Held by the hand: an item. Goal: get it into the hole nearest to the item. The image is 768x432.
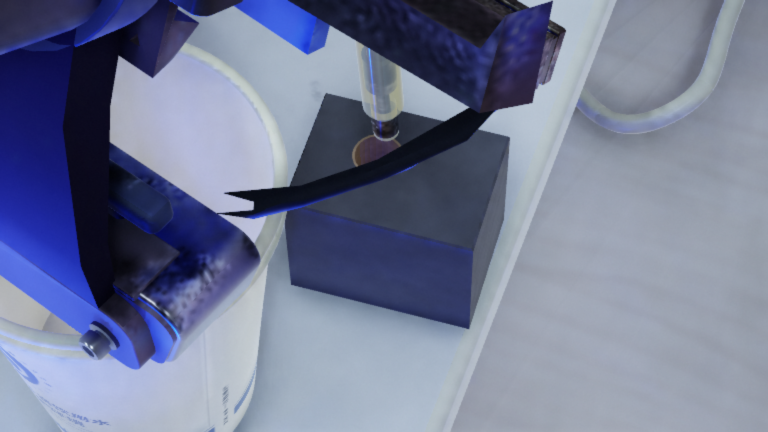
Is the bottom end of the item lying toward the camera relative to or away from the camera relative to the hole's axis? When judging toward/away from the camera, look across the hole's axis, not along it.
away
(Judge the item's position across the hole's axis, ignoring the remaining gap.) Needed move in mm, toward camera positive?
6 mm
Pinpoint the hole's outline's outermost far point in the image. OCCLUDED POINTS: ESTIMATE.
x=377, y=135
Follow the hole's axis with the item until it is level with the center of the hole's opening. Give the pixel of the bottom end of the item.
x=386, y=135
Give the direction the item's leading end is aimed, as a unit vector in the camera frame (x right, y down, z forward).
[0.06, 0.53, 0.84]
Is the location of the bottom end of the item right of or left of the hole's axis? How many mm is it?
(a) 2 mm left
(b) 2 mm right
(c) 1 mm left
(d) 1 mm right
b
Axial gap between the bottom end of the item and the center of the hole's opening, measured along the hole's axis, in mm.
2 mm
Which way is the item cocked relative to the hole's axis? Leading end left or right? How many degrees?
3° right
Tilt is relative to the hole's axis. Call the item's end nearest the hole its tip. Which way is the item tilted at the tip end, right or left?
Right
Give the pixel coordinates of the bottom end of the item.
x=386, y=130
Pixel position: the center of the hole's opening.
x=378, y=155
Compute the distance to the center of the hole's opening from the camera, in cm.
45.6 cm
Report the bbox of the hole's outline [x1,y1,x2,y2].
[354, 136, 401, 174]
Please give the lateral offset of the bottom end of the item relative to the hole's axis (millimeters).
6
